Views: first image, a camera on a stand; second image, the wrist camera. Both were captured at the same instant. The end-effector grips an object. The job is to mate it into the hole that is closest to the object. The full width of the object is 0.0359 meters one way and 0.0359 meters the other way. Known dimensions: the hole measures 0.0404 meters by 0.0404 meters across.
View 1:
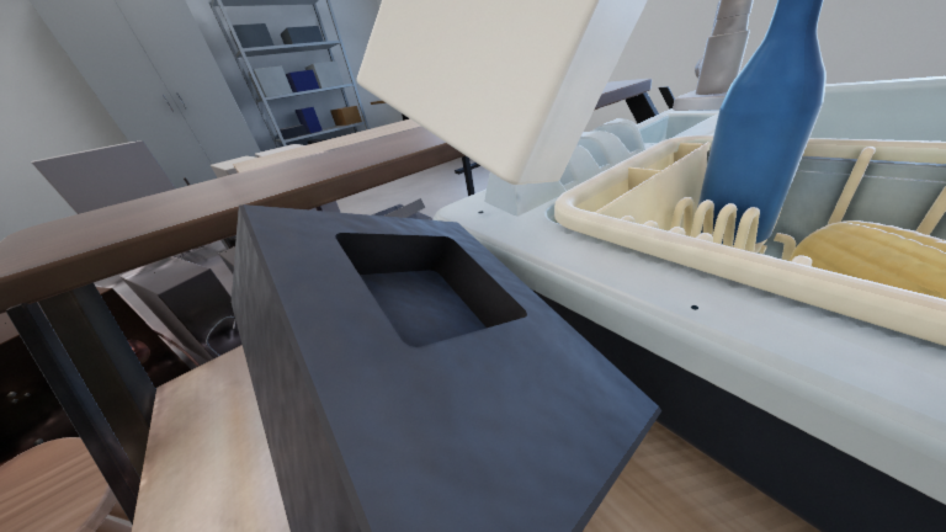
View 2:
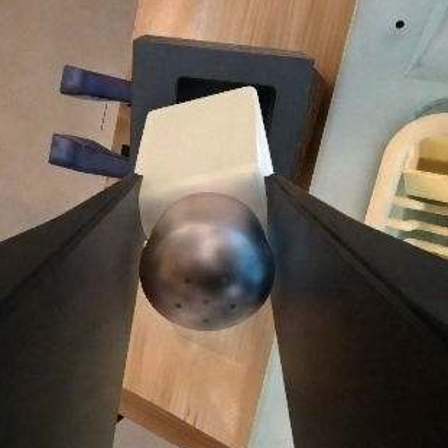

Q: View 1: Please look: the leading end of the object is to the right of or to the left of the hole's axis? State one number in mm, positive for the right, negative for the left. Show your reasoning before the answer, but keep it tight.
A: Leading end at (471, 142), hole at (435, 275)
Gap along the axis ≈ 34.2 mm
Pushed straight in, it lands at (419, 269)
Its miss has a component of 17.7 px to the left
Scale that way ≈ 3.8 px/mm
Offset = 17.7 / 3.8 = 4.7 mm
Answer: -4.7
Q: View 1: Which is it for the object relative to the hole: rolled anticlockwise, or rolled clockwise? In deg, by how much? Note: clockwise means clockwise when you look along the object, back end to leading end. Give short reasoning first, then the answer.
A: Across its leading end, its midline runs from (410, 105) to (541, 184)
Matched to the hole, that would run from (429, 112) to (527, 182)
So it's rolled about 20° anticlockwise
Answer: Anticlockwise, 20°
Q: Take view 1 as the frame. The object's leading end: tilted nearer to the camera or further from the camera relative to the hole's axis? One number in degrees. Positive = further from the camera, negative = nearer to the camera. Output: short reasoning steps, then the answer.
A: If it were straight, the object would be seen about 84° from end-on
It's seen about 82° from end-on
Its back end leans 84 - 82 = 2° nearer to the camera, so its leading end points further from the camera
Answer: 2
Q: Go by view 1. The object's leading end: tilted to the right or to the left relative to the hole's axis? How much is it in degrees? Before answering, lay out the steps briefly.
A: Leading end at (471, 142)
20 mm back along its center line: (517, 38)
If it were straight, that would be at (515, 37)
The difference has a component of 2.4 px to the right
At about 5.47 px/mm, that's 2.4 / 5.47 = 0.4 mm
Its back end leans asin(0.4 / 20) = 1° that way, so its leading end points to the left
Answer: Left, 1°
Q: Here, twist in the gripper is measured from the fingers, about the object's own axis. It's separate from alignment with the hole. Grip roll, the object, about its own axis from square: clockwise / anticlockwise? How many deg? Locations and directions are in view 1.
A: Anticlockwise, 15°
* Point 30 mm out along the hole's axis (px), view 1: (483, 170)
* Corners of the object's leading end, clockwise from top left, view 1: (348, 86), (450, 117), (560, 182), (511, 188)
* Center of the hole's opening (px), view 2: (220, 130)
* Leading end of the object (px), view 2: (213, 148)
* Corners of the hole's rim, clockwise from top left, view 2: (175, 75), (277, 86), (261, 180), (168, 170)
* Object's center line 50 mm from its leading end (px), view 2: (210, 225)
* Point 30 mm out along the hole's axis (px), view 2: (221, 154)
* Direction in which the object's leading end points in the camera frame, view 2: [0.04, -0.43, 0.90]
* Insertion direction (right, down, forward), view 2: [0.03, -0.40, 0.92]
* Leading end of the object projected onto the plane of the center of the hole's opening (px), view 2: (213, 122)
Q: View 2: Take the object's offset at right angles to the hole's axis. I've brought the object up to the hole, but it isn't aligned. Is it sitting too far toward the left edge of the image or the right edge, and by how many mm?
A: The left edge, 2.9 mm
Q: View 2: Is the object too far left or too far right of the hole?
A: left
